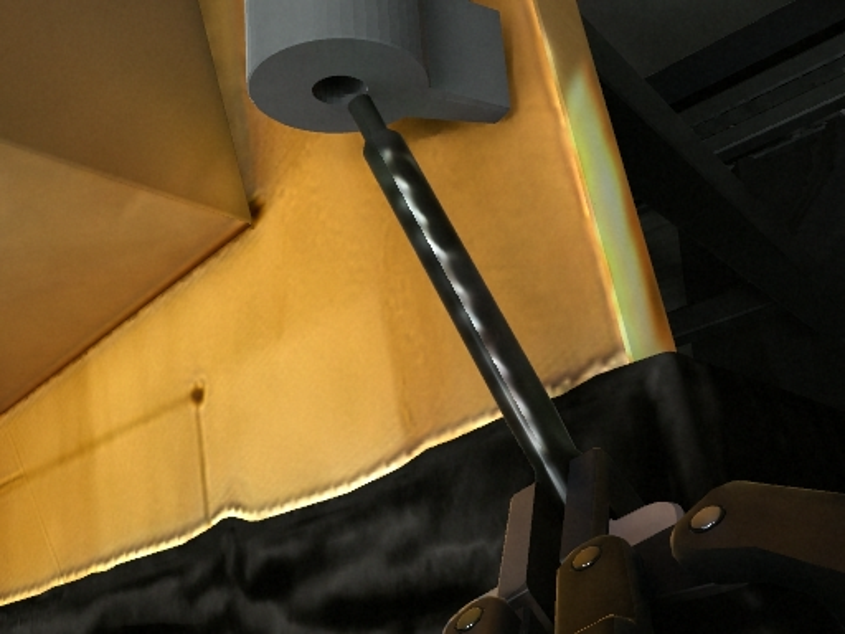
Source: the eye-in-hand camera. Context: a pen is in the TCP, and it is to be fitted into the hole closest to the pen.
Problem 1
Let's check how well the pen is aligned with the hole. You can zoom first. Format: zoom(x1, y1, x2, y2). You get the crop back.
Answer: zoom(310, 20, 490, 200)
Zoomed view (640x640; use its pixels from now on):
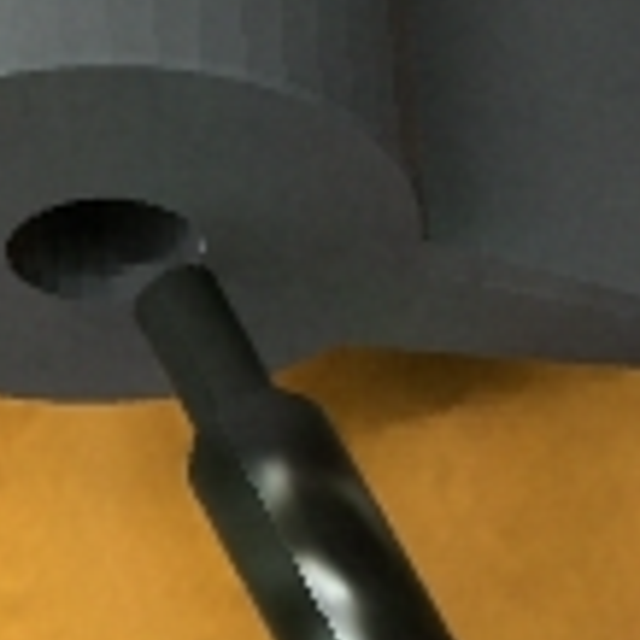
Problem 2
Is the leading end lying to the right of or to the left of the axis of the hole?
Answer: right
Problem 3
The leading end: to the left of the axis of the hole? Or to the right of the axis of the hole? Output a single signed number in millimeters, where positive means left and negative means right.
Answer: -4
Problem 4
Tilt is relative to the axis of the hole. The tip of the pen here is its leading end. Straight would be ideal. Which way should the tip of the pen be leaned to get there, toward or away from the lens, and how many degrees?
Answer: Toward the lens, 8°
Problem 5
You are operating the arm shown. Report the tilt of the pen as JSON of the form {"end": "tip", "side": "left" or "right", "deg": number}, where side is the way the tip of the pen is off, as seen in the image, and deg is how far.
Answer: {"end": "tip", "side": "left", "deg": 21}
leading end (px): (174, 297)
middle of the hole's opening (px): (104, 251)
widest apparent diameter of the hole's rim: 199 px
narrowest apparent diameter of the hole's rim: 104 px
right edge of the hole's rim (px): (203, 247)
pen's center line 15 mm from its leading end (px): (270, 473)
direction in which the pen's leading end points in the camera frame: [-0.44, -0.83, 0.34]
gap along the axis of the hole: 4 mm
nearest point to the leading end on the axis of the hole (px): (107, 302)
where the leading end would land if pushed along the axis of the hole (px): (171, 247)
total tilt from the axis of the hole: 22°
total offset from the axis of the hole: 4 mm
